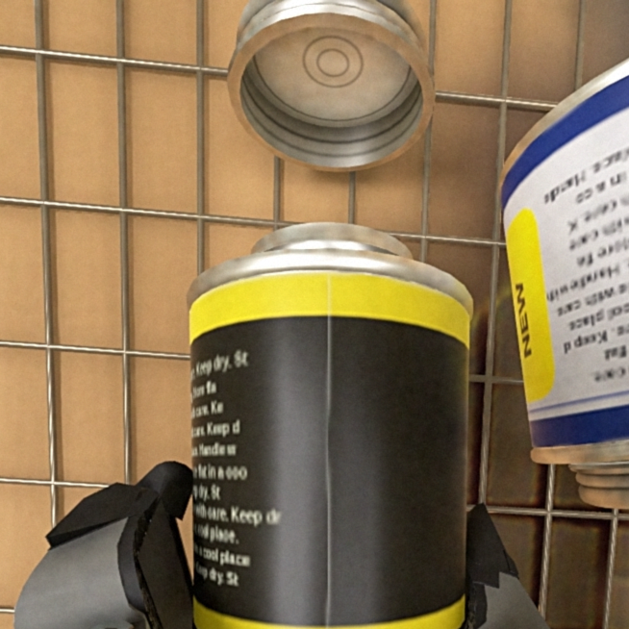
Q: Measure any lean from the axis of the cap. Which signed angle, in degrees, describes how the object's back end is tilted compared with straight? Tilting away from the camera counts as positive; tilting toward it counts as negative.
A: -1.7°
